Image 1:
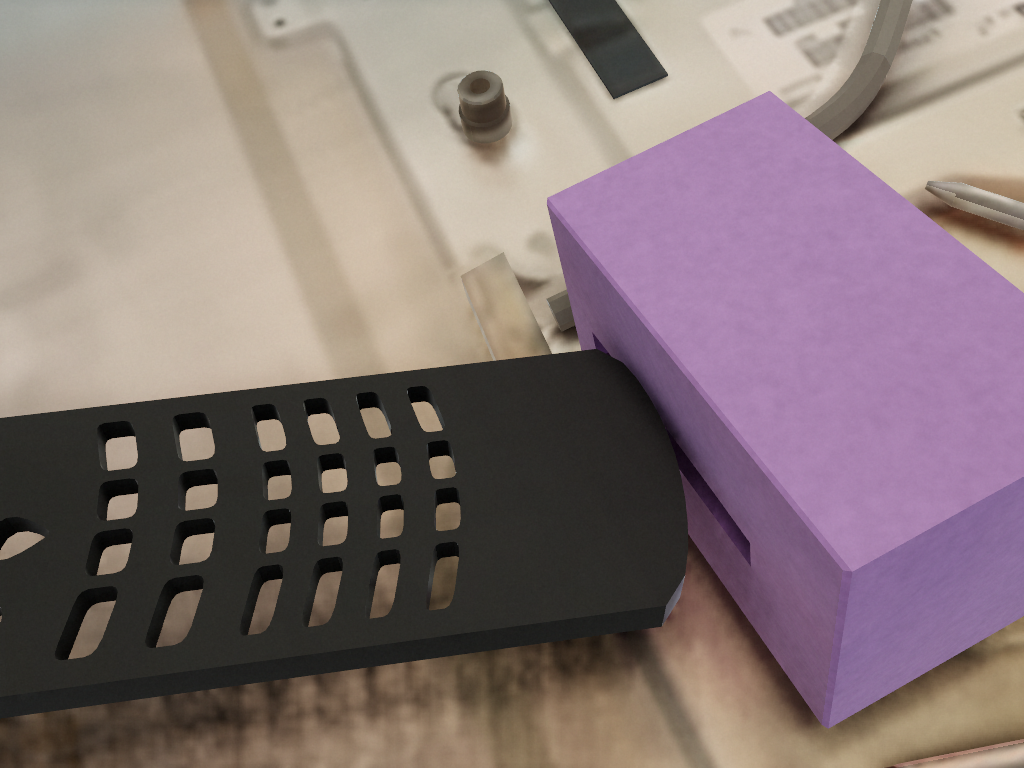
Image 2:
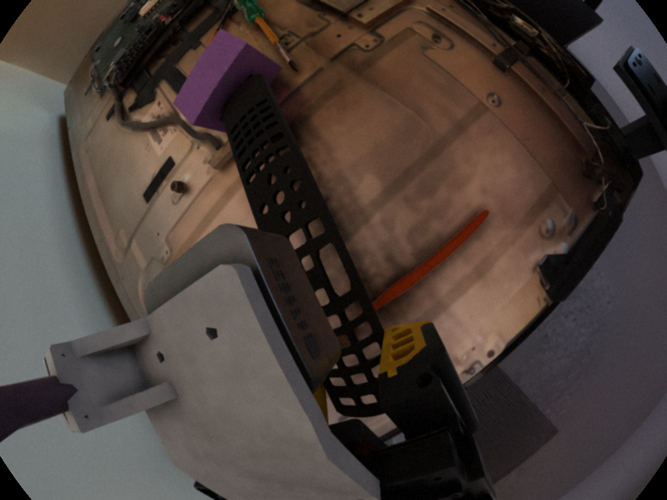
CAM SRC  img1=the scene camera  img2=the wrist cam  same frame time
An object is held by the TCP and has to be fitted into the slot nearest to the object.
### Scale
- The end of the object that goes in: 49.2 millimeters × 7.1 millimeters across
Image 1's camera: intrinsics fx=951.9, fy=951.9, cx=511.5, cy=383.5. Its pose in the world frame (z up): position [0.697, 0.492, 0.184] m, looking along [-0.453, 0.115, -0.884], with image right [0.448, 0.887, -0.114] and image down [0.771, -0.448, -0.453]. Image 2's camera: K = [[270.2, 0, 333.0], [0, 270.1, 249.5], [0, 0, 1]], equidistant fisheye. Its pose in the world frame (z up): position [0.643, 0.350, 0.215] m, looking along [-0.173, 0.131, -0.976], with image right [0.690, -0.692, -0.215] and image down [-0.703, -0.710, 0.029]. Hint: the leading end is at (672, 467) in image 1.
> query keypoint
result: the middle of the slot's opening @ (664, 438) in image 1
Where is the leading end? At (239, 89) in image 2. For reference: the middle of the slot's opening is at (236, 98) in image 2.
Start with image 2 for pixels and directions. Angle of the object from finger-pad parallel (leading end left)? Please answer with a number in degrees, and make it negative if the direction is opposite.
-2
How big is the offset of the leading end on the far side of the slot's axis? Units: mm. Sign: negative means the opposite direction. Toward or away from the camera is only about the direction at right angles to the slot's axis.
-7.5
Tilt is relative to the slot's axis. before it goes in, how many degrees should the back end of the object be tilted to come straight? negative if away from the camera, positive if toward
-8°
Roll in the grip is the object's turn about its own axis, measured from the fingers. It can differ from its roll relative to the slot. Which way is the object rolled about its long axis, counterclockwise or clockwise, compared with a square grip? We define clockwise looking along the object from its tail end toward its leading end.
counterclockwise
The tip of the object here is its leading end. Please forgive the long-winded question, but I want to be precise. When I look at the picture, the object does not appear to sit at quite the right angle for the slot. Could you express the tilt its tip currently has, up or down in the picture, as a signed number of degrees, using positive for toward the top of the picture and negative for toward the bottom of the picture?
+18°
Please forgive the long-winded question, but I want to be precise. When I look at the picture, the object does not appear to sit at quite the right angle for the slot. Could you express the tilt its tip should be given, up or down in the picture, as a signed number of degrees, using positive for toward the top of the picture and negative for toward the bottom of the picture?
-18°
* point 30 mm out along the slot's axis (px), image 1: (507, 520)
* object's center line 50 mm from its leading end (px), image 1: (355, 507)
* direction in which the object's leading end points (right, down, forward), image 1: [0.99, -0.12, 0.08]
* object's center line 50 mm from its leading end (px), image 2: (254, 128)
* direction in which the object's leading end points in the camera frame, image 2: [-0.40, -0.89, 0.19]
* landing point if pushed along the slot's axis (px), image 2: (237, 88)
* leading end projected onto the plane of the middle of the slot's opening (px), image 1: (691, 457)
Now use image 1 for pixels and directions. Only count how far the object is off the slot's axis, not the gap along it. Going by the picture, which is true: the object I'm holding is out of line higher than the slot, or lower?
lower
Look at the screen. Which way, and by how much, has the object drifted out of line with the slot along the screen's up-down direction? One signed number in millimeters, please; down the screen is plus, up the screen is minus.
+4.7 mm
